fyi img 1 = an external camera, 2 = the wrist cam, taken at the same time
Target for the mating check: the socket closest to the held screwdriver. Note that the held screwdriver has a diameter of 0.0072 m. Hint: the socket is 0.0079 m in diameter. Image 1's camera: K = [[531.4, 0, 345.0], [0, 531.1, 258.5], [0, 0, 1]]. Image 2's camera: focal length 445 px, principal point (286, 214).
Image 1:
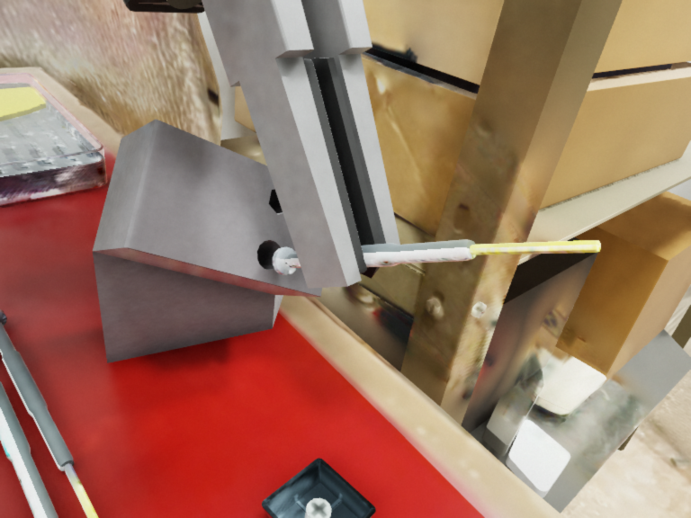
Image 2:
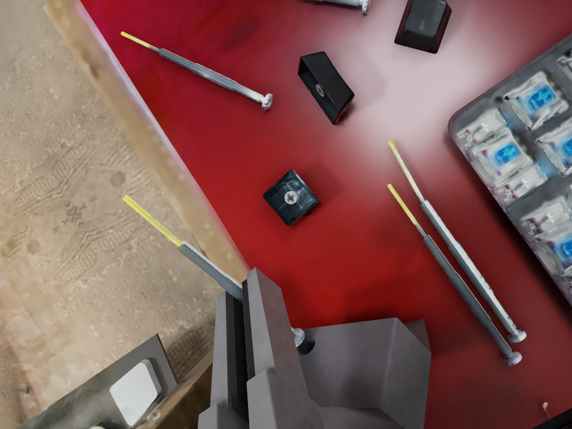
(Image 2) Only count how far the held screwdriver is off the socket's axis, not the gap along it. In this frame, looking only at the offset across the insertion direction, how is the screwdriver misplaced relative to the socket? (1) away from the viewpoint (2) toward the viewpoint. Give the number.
1
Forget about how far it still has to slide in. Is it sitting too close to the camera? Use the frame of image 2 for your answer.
No
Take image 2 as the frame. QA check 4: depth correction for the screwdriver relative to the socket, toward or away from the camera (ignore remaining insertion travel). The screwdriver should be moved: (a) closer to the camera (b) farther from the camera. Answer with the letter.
a
